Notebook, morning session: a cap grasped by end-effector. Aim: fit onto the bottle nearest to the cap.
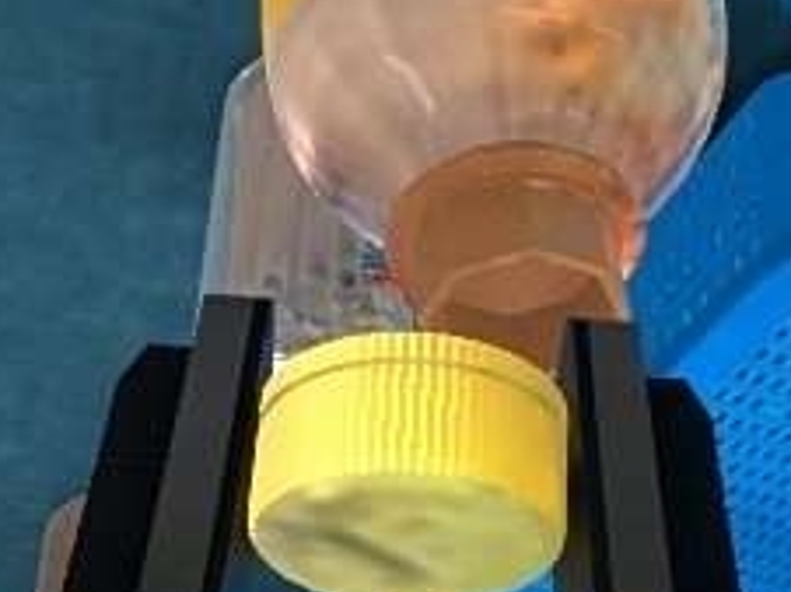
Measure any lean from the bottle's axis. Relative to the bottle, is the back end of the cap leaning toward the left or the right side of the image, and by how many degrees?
Toward the left side, 5 degrees
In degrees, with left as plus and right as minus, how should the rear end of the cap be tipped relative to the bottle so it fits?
-5°
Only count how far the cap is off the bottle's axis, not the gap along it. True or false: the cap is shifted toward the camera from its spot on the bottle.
True
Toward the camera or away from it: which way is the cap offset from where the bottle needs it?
Toward
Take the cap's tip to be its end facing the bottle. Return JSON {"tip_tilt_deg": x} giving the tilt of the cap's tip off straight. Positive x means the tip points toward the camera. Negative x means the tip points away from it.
{"tip_tilt_deg": 6}
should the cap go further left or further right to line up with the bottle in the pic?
further right
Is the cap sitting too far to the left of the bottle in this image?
Yes
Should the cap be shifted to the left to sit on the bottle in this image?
No
